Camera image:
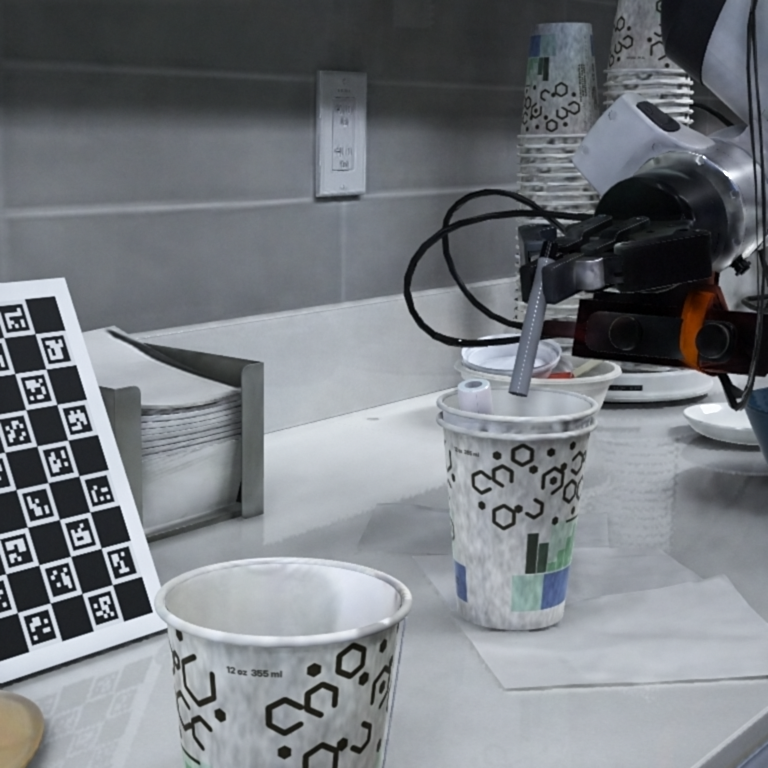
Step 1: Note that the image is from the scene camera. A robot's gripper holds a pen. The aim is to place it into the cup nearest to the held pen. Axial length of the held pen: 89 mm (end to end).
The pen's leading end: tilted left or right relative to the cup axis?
left
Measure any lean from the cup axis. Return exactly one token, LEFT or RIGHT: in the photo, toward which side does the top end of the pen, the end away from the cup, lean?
RIGHT
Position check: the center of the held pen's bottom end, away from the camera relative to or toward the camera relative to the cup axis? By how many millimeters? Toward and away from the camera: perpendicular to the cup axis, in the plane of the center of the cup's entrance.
Hard to tell from this view: probably between 3.0 mm toward and 10.0 mm away. I'd look again from closer, or from another side.
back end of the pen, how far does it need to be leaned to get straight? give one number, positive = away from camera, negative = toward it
-21°
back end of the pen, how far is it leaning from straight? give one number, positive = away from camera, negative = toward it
+21°
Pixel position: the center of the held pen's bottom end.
(517, 394)
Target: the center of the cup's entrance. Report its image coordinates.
(516, 401)
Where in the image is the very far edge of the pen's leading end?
(517, 395)
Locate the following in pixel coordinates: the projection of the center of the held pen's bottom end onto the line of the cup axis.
(516, 394)
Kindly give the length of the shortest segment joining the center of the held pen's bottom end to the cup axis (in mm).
0.6 mm
